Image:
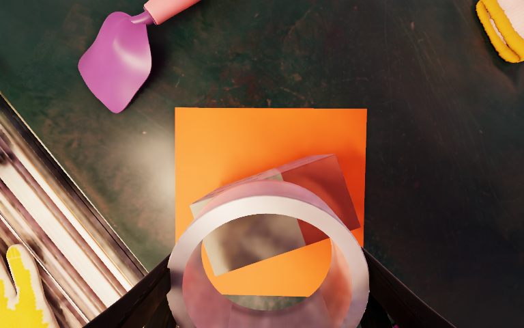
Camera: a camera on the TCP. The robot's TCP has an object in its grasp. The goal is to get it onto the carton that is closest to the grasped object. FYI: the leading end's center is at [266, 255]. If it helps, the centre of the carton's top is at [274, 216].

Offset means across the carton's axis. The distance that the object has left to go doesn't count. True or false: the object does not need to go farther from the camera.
True

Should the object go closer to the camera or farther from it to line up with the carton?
Closer

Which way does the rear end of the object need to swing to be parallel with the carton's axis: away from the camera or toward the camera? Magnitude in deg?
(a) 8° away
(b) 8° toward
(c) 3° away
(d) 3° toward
b

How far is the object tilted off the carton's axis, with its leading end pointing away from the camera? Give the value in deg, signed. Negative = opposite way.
-8

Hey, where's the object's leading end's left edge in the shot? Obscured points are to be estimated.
[188, 259]

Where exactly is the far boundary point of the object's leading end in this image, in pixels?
[271, 321]

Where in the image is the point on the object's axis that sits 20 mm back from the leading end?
[266, 285]

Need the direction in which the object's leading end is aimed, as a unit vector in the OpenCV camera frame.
[0.01, -0.17, 0.98]

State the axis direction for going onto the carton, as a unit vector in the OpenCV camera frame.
[0.02, -0.03, 1.00]

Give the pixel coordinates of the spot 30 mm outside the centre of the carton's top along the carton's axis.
[277, 235]

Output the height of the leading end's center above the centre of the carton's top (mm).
21 mm

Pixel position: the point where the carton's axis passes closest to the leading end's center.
[276, 228]

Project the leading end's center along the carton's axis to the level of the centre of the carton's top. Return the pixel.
[266, 238]

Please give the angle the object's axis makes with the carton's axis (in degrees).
8°
